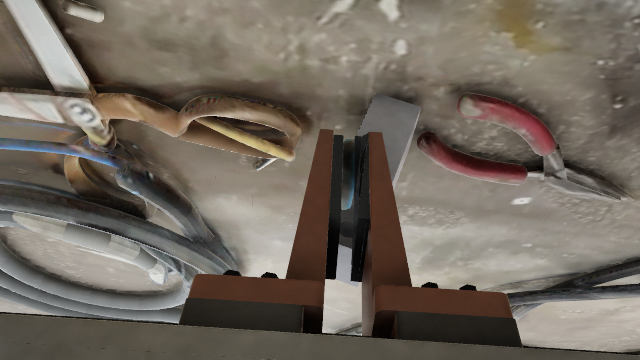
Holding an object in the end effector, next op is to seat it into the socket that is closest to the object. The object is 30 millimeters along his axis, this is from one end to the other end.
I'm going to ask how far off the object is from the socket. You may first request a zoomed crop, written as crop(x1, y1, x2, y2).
crop(270, 120, 390, 240)
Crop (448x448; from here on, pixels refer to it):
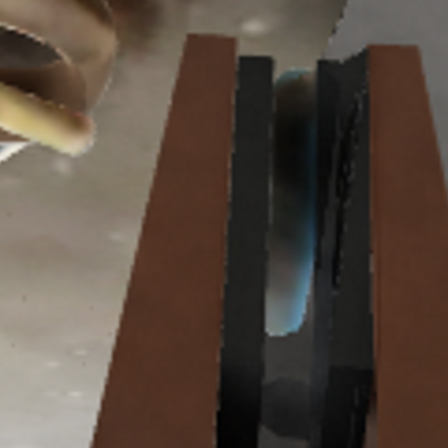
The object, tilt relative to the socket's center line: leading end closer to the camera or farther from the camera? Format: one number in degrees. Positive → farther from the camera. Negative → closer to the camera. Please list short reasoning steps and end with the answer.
Leading end at (277, 325)
30 mm back along its center line: (301, 77)
If it were straight, that would be at (303, 136)
The difference has a component of 63.1 px farther from the camera
At about 9.74 px/mm, that's 63.1 / 9.74 = 6.5 mm
Its rear end leans asin(6.5 / 30) = 13° that way, so its leading end points closer to the camera
Answer: -13
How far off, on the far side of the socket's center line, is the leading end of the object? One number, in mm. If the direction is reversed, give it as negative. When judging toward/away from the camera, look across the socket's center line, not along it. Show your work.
Leading end at (277, 325), socket at (291, 408)
Gap along the axis ≈ 5.8 mm
Pushed straight in, it lands at (272, 355)
Its miss has a component of 49.4 px farther from the camera
Scale that way ≈ 9.17 px/mm
Offset = 49.4 / 9.17 = 5.4 mm
Answer: +5.4
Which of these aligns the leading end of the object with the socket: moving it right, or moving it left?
Right
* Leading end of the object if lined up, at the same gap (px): (295, 378)
